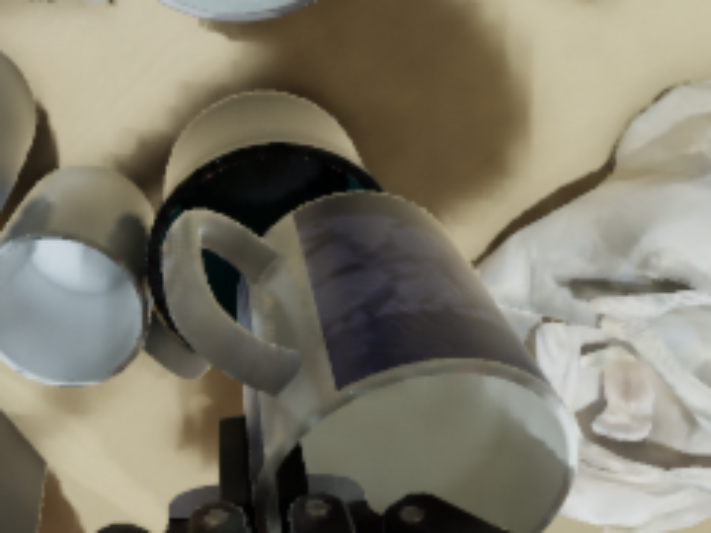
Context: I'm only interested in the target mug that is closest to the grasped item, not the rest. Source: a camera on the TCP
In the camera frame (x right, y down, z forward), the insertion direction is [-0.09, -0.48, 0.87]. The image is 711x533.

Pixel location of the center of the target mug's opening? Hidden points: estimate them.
[277, 269]
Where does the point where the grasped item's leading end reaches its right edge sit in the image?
[461, 270]
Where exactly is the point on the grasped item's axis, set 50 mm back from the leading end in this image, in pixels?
[384, 389]
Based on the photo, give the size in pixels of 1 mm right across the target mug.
2.5
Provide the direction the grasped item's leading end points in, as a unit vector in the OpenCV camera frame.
[-0.11, -0.47, 0.88]
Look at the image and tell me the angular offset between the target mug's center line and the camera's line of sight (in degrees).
29°
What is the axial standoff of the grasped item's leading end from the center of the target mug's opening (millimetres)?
53.2 mm
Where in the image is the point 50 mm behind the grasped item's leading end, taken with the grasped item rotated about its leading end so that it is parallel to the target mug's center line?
[380, 391]
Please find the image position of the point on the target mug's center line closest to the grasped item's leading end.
[289, 345]
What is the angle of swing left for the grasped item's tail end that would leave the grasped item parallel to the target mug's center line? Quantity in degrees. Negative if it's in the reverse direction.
1
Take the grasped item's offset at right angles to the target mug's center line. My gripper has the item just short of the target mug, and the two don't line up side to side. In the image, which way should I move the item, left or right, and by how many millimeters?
Left, 23.6 mm
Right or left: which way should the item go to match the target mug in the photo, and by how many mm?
Left, 23.6 mm
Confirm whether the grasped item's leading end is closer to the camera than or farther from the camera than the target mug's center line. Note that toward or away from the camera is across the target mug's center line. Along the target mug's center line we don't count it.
Closer
